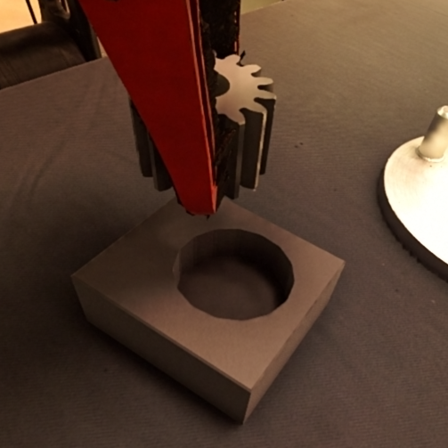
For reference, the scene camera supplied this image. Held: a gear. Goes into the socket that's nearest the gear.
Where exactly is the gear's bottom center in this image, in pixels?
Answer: (203, 161)
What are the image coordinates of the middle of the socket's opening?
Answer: (234, 270)
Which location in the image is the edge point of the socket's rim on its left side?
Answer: (173, 266)
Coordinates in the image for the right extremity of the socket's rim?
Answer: (294, 275)
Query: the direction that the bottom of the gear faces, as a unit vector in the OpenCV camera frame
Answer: [-0.10, 0.54, 0.83]
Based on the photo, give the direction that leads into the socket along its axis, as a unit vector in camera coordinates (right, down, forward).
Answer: [-0.11, 0.57, 0.82]
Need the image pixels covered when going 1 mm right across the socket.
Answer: 2.8
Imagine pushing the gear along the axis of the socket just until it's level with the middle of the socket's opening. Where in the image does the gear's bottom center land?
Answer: (201, 223)
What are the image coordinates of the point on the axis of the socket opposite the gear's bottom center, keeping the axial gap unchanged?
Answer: (241, 211)
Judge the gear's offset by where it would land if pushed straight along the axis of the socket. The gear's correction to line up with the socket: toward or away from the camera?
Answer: Toward
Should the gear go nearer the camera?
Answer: Yes
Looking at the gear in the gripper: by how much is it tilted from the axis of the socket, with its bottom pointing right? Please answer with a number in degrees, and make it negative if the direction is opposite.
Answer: +1
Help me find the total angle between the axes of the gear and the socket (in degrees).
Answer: 2
